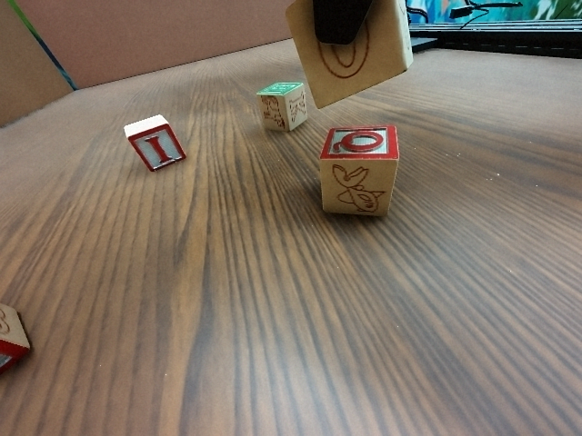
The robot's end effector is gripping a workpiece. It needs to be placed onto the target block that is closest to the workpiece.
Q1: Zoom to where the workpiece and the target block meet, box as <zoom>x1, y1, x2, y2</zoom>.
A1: <zoom>260, 0, 430, 170</zoom>
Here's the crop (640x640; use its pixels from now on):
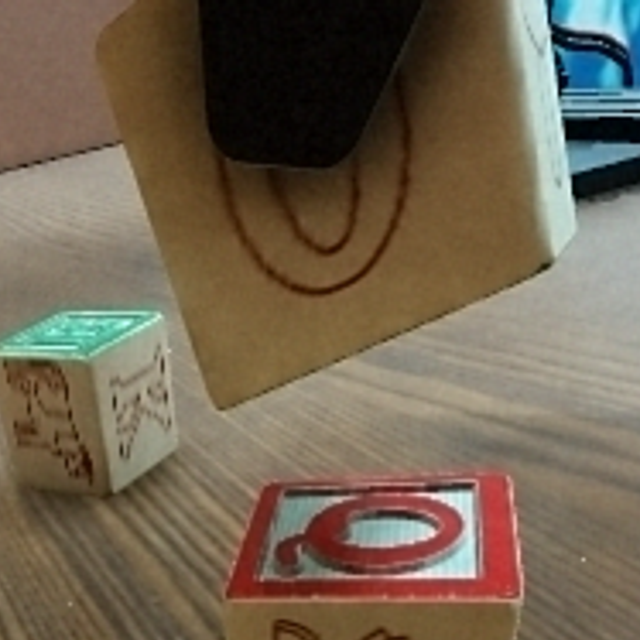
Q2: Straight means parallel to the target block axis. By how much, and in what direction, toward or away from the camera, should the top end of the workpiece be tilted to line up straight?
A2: 11° toward the camera
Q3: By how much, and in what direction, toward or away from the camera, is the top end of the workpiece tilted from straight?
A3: 11° away from the camera
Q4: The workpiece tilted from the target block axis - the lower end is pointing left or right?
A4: Right
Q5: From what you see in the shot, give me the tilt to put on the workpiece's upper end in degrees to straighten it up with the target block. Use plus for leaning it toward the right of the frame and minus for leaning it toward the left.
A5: 18°
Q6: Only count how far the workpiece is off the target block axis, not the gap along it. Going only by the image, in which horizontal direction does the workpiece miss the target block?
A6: Rightward
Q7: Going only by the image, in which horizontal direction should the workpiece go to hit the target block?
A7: Leftward
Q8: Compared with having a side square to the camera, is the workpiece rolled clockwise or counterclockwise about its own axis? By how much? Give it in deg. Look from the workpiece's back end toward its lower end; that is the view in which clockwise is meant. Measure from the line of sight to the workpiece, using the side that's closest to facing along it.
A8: Clockwise, 13°
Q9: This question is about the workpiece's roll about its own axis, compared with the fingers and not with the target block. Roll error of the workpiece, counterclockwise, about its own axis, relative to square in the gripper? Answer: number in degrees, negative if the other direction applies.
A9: -10
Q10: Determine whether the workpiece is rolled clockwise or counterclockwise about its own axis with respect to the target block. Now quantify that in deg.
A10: Clockwise, 9°
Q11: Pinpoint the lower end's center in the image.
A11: (397, 325)
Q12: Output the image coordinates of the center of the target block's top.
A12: (373, 529)
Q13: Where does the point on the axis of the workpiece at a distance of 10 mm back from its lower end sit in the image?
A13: (370, 210)
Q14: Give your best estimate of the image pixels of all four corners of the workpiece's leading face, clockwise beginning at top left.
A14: (210, 417), (300, 359), (579, 235), (555, 269)
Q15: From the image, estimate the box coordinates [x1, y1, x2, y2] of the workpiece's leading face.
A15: [210, 235, 579, 417]
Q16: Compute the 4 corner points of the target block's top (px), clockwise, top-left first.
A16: (261, 480), (512, 468), (527, 598), (218, 598)
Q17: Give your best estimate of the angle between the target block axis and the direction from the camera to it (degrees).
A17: 64°
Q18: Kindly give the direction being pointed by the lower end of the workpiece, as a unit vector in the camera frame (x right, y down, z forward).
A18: [0.40, 0.81, 0.42]
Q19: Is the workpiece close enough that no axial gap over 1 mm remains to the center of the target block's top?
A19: No
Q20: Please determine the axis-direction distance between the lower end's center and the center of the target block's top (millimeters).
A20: 20.0 mm
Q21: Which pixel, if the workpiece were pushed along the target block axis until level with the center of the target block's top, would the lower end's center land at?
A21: (384, 520)
